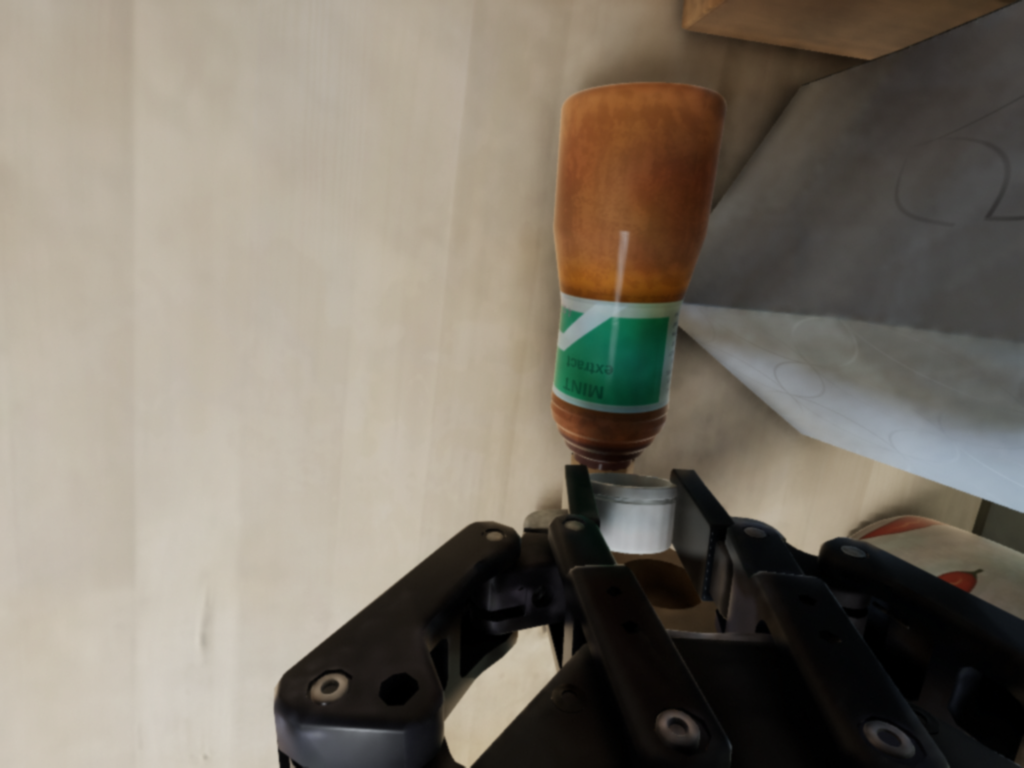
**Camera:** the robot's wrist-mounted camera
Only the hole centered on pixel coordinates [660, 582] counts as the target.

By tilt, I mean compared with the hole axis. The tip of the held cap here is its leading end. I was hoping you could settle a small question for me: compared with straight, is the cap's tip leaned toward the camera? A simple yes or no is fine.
Yes

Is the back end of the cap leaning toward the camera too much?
No

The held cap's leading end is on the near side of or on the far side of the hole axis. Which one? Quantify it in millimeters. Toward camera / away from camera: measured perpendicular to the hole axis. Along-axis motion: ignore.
19.9 mm to the near side
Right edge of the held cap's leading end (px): [671, 548]
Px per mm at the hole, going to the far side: 1.5

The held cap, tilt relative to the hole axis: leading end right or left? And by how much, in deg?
4° right

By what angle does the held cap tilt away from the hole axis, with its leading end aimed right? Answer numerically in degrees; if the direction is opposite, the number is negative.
4
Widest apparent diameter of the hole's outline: 92 px
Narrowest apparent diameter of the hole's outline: 46 px
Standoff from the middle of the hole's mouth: 22.7 mm
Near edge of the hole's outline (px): [658, 607]
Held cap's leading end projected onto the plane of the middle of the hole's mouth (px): [618, 607]
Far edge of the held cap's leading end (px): [628, 532]
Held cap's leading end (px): [625, 542]
